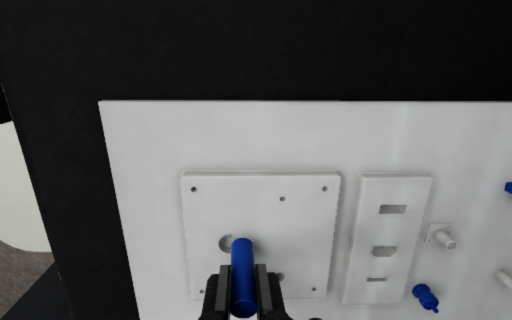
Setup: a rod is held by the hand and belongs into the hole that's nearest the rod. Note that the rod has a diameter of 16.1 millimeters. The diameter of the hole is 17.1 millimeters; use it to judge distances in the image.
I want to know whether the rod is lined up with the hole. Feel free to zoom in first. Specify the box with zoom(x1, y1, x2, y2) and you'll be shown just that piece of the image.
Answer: zoom(200, 200, 320, 320)
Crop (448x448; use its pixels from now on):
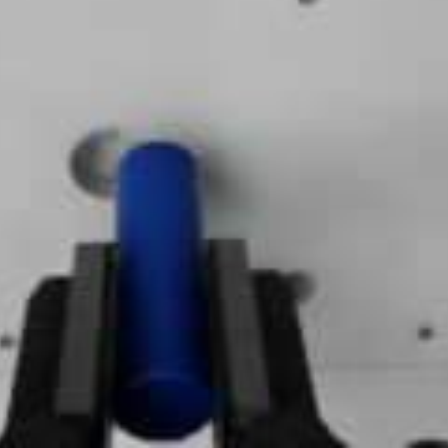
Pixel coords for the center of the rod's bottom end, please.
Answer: [157, 170]
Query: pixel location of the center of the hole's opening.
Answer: [113, 165]
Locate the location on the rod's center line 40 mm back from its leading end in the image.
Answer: [162, 355]
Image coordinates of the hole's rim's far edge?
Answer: [111, 200]
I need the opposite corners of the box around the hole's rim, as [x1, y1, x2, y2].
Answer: [70, 129, 156, 200]
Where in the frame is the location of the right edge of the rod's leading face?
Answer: [199, 171]
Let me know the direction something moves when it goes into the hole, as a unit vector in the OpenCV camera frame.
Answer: [-0.03, -0.35, 0.94]
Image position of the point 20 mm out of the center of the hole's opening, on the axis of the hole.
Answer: [107, 236]
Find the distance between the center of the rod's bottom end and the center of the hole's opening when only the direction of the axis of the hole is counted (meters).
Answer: 0.0056 m
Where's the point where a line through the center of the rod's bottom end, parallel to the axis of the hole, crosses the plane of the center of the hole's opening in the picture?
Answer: [158, 152]
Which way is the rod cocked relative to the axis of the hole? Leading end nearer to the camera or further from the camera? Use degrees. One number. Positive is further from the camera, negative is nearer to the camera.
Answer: -6
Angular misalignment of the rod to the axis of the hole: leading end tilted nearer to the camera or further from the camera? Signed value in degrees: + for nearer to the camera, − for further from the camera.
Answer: 6
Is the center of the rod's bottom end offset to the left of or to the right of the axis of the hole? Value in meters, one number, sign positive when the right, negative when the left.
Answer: 0.0088
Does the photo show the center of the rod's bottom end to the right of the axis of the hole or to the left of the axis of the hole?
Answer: Right
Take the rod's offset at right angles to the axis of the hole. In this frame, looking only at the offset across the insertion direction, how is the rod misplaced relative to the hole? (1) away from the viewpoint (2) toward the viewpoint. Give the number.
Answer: 2
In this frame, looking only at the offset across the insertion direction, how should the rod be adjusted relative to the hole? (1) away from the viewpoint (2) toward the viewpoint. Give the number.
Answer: 1
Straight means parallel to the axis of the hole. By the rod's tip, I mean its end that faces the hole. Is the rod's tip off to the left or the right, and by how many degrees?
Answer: The left, 2°
